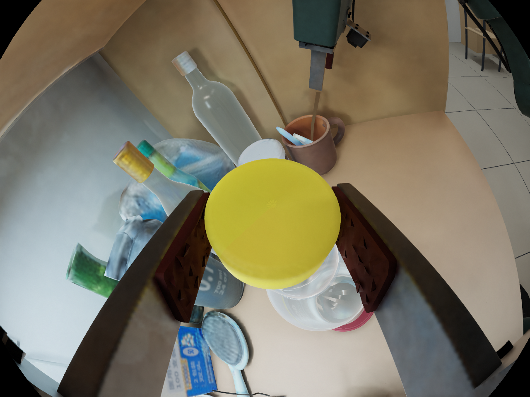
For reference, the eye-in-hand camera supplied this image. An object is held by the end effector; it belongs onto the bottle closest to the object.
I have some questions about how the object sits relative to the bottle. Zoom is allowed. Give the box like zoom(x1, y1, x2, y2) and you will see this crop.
zoom(200, 140, 400, 340)
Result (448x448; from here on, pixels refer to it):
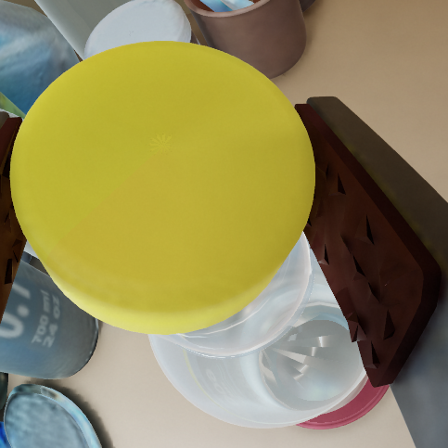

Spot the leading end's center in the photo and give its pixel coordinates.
(162, 205)

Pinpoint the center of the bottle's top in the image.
(201, 245)

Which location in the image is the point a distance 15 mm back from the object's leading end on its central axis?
(162, 155)

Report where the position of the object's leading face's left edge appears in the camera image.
(34, 206)

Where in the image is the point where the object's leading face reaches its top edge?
(160, 101)

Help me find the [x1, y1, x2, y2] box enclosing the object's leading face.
[33, 101, 290, 335]

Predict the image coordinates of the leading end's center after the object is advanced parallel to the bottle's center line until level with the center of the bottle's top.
(199, 242)

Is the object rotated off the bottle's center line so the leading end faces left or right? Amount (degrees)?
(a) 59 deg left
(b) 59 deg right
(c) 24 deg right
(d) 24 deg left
d

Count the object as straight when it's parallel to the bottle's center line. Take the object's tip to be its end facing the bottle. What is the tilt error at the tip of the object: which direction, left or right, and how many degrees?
Left, 24°

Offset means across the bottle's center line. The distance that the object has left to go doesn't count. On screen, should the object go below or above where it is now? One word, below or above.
below

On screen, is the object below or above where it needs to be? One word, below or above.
above

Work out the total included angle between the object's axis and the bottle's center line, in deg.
24 deg
